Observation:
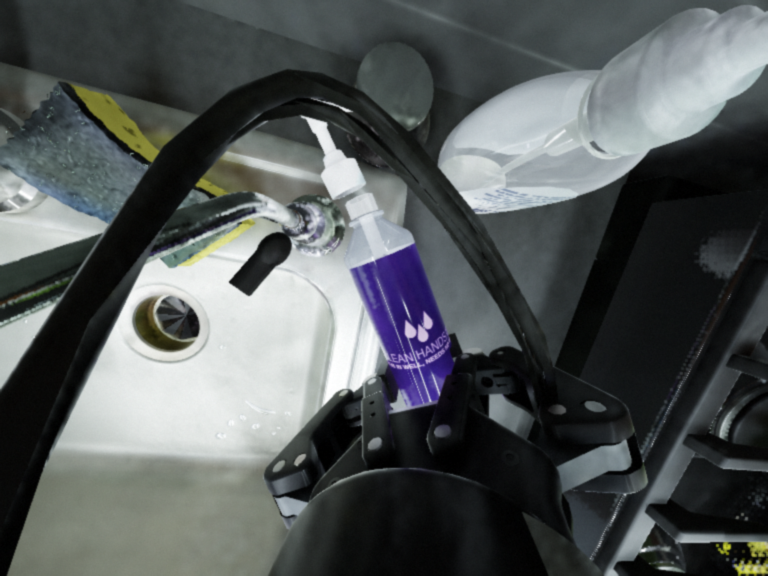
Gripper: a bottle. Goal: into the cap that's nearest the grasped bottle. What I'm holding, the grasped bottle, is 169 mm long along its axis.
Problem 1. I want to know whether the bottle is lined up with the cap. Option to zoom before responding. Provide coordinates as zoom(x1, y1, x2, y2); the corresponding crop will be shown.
zoom(260, 130, 430, 300)
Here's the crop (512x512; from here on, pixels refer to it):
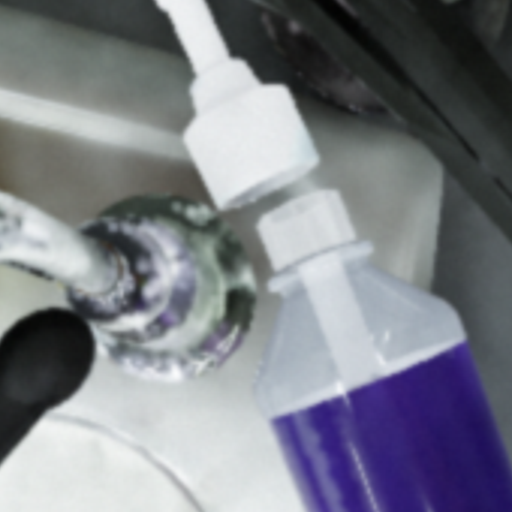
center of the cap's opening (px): [268, 185]
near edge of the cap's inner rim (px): [265, 179]
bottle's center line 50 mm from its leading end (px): [384, 428]
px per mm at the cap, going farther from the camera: 0.7
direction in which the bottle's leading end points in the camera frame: [-0.37, -0.91, -0.19]
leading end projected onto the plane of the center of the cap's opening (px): [281, 174]
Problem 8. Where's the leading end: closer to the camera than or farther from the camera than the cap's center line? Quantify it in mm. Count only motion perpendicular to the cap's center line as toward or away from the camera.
Unclear from this view: somewhere between 19.0 mm closer and 1.0 mm farther. I'd look again from closer, or from another side.
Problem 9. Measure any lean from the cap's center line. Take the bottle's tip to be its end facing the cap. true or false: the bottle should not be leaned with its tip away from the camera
true
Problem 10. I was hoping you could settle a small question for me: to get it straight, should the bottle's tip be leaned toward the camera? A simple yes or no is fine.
Yes
